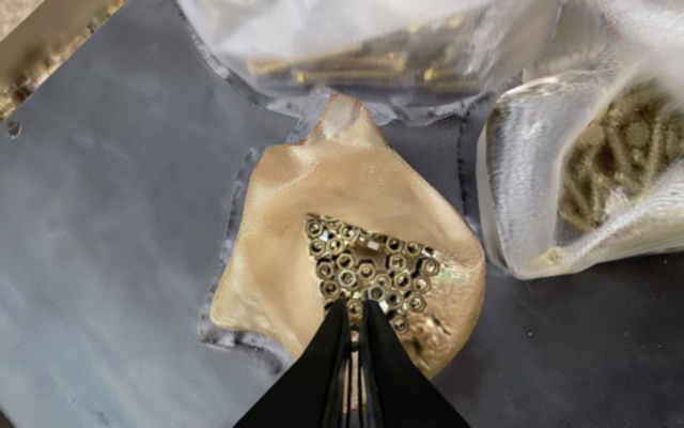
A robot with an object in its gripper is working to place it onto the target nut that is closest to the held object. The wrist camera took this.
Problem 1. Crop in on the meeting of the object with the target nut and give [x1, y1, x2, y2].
[280, 270, 390, 380]
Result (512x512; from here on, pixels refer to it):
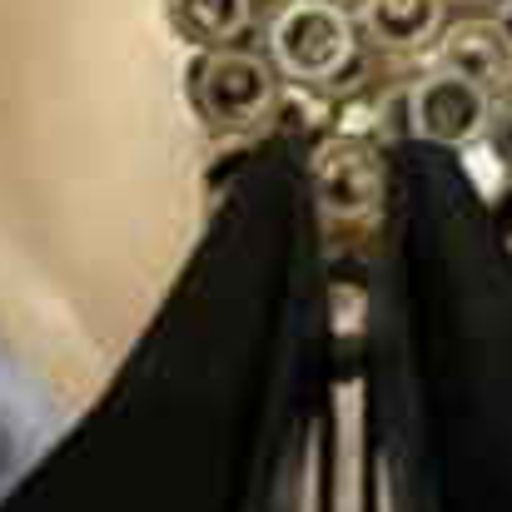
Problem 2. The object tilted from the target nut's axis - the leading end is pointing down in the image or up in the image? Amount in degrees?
Hard to tell from this view: probably between 29° up and 0°. I'd look again from closer, or from another side.
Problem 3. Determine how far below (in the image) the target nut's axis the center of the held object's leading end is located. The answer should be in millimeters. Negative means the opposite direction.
2.3
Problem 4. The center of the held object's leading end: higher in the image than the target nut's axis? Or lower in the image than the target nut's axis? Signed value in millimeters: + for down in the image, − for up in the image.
2.3
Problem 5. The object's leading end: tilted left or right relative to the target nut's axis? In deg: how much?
Hard to tell from this view: somewhere between 21° left and 9° right. I'd look again from closer, or from another side.
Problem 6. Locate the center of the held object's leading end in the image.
(343, 302)
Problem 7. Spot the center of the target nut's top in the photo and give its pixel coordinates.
(348, 181)
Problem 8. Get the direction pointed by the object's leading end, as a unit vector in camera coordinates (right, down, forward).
[0.04, 0.04, 1.00]
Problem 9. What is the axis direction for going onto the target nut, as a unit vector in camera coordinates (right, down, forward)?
[0.05, 0.13, 0.99]
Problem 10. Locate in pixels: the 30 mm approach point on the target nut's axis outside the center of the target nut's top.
(344, 253)
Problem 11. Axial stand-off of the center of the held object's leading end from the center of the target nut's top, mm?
Unclear when looking along the axis: probably 30 to 45 mm. A look from the side would help.
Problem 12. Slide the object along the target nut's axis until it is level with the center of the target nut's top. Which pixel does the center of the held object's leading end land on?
(347, 205)
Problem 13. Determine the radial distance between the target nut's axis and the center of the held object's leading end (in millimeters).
2.3 mm
